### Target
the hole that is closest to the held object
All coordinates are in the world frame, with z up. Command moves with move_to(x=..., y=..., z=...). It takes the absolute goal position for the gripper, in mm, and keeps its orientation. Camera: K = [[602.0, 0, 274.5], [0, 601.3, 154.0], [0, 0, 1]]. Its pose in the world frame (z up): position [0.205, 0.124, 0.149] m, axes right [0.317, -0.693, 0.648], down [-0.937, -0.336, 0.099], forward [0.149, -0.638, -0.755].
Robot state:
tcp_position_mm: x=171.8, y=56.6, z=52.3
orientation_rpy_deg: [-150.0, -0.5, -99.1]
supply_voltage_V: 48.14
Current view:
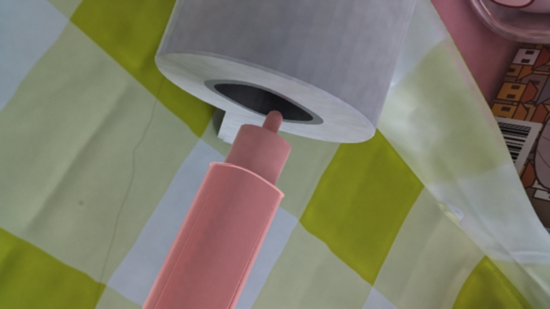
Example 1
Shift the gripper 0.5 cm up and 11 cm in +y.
move_to(x=171.8, y=166.6, z=57.3)

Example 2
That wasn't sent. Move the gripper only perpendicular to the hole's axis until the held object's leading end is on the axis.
move_to(x=171.8, y=58.2, z=48.7)
